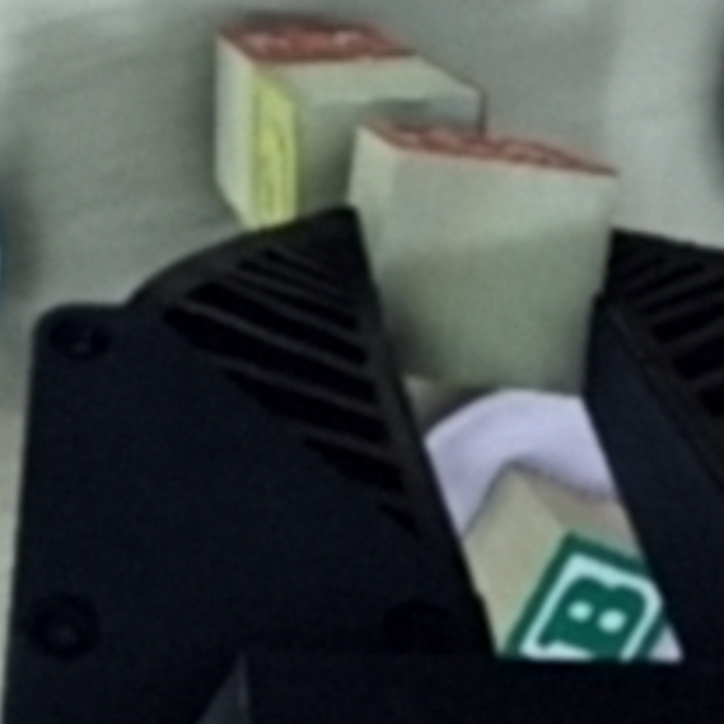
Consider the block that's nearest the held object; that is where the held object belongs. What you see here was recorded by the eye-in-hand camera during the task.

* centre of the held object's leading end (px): (441,231)
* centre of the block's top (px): (390,190)
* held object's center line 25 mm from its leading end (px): (483,266)
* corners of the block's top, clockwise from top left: (294,105), (486,92), (481,271), (295,286)
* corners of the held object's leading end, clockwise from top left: (359,119), (553,144), (521,342), (329,317)
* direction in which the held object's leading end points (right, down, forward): [0.01, -0.11, 0.99]
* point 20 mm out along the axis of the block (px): (434,229)
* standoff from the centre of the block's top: 7.3 mm
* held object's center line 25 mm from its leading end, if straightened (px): (506,289)
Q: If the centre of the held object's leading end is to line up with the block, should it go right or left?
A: left
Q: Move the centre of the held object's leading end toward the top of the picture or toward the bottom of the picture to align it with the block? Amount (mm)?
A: up, 4.5 mm
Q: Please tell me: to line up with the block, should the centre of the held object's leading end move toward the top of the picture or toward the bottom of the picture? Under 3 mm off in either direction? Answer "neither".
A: up
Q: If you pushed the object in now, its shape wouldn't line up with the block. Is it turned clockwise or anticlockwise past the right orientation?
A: It's turned clockwise past it.
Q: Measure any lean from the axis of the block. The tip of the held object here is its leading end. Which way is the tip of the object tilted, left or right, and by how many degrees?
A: Right, 7 degrees
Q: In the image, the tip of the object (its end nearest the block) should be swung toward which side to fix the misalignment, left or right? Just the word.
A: left
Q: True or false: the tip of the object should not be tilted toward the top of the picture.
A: False
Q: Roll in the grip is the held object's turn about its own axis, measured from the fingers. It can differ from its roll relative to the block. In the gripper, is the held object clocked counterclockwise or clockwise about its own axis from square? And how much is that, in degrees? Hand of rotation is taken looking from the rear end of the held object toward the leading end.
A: clockwise, 6°
